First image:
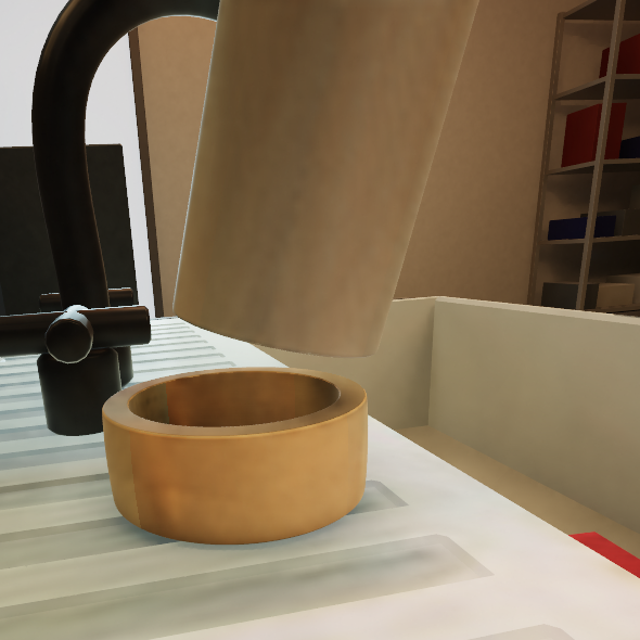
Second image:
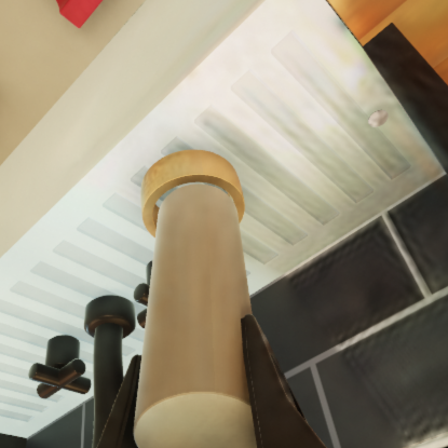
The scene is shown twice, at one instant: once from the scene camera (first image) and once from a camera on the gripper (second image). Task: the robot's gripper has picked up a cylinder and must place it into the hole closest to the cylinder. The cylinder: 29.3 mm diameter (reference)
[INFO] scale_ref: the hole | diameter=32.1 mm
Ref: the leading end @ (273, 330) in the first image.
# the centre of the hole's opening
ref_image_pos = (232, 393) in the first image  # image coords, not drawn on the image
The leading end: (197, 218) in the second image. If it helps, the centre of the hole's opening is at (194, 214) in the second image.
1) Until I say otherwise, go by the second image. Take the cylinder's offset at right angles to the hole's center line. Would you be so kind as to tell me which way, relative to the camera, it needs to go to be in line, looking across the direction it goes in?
Away from the camera
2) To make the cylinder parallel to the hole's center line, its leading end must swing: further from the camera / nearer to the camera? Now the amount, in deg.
nearer, 13.6 degrees
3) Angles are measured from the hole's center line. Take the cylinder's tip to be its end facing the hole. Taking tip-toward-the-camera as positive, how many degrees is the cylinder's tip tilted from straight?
-13.6 degrees
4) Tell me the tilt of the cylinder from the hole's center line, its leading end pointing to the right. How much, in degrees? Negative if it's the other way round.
4.5
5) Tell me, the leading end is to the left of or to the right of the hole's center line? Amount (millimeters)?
right, 1.2 mm
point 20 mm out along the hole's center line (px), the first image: (225, 260)
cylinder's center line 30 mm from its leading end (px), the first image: (325, 93)
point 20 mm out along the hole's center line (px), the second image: (200, 252)
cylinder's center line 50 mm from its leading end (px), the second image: (199, 313)
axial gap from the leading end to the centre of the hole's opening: 10.2 mm
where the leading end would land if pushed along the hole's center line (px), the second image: (194, 199)
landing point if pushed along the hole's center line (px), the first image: (275, 398)
